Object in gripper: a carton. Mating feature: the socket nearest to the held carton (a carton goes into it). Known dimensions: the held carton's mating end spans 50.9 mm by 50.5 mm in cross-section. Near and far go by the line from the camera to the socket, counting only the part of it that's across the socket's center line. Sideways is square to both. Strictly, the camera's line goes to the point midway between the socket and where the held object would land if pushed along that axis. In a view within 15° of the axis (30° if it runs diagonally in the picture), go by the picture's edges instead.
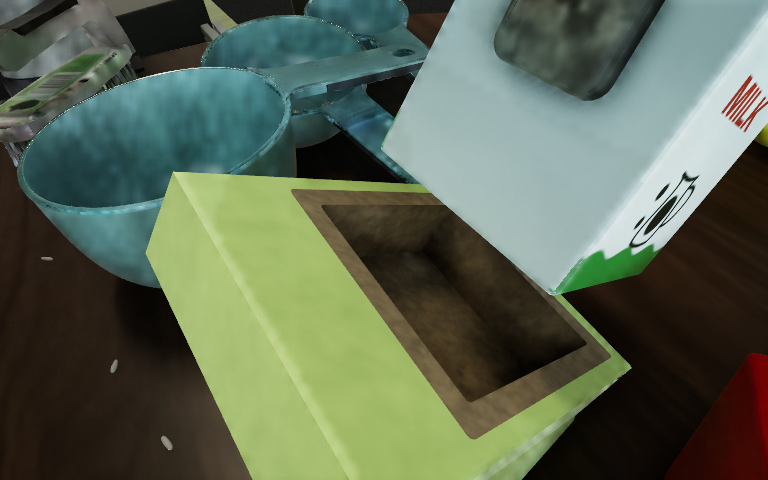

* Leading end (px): [513, 215]
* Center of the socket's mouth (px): [460, 278]
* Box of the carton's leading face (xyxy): [376, 148, 638, 299]
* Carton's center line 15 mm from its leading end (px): [550, 159]
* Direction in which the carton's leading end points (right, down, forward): [-0.43, 0.80, 0.42]
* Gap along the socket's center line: 17.8 mm
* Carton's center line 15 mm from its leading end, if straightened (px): [554, 163]
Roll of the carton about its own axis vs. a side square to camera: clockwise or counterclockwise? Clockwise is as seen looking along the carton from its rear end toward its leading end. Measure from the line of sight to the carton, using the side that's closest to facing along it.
Clockwise
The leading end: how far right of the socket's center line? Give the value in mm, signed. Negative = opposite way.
0.6
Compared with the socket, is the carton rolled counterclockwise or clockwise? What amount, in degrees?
0 deg
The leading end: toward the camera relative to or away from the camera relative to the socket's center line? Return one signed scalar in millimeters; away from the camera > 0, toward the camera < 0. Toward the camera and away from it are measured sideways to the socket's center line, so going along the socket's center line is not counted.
7.6
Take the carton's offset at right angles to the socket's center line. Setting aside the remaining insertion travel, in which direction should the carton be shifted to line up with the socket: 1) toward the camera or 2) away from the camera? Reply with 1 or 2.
1
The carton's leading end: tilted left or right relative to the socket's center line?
Right
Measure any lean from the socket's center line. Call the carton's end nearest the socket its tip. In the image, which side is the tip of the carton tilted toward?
Right
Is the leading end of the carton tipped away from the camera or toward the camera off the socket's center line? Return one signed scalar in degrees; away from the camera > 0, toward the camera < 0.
-4
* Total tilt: 6 deg
